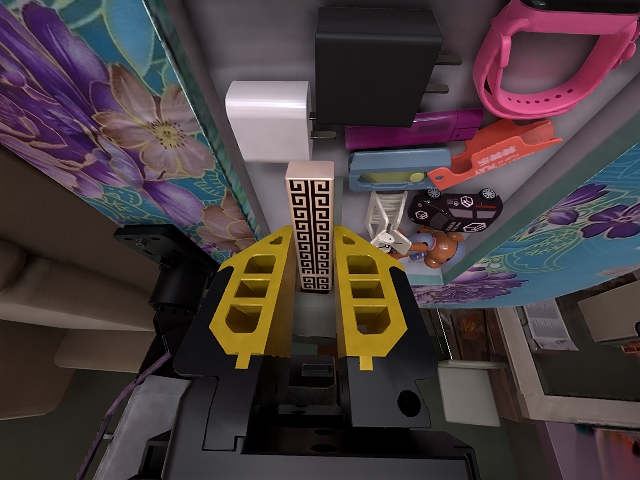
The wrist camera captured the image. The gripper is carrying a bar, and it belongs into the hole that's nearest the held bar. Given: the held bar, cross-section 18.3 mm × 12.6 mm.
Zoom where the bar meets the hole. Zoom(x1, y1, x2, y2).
zoom(240, 180, 390, 330)
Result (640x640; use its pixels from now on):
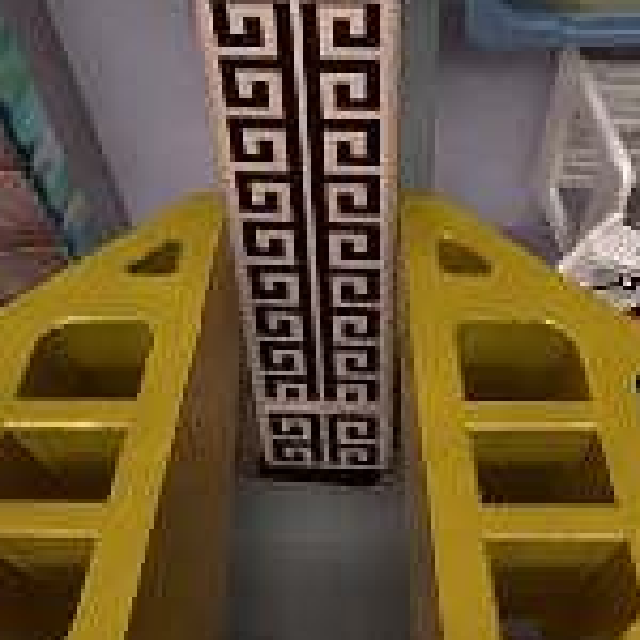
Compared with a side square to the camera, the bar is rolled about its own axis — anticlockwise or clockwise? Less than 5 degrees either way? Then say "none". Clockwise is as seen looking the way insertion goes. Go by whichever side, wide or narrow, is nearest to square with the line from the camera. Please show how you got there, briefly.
Across its leading end, its midline runs from [268, 431] to [389, 436]
Square to the camera, that would run from [267, 438] to [388, 430]
So it's rolled about 7° clockwise
=> Clockwise
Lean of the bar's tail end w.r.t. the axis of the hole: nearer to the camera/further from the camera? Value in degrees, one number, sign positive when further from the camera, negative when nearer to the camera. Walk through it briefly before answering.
If it were straight, the bar would be seen about 19° from end-on
It's seen about 32° from end-on
Its tail end leans 32 - 19 = 13° further from the camera, so its leading end points nearer to the camera
=> 13
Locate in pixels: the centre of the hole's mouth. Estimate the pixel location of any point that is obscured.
[314, 432]
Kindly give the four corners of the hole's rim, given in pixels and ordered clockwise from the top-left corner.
[250, 380], [387, 389], [380, 488], [237, 477]
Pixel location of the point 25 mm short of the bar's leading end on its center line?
[322, 330]
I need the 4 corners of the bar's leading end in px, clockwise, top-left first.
[272, 396], [390, 400], [387, 474], [263, 469]
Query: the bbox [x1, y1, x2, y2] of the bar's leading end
[263, 396, 390, 474]
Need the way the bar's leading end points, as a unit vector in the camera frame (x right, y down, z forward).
[0.02, 0.66, 0.75]
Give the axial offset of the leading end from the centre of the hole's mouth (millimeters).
3.2
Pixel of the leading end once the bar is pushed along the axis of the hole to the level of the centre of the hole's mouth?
[329, 441]
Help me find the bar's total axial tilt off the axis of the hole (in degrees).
12
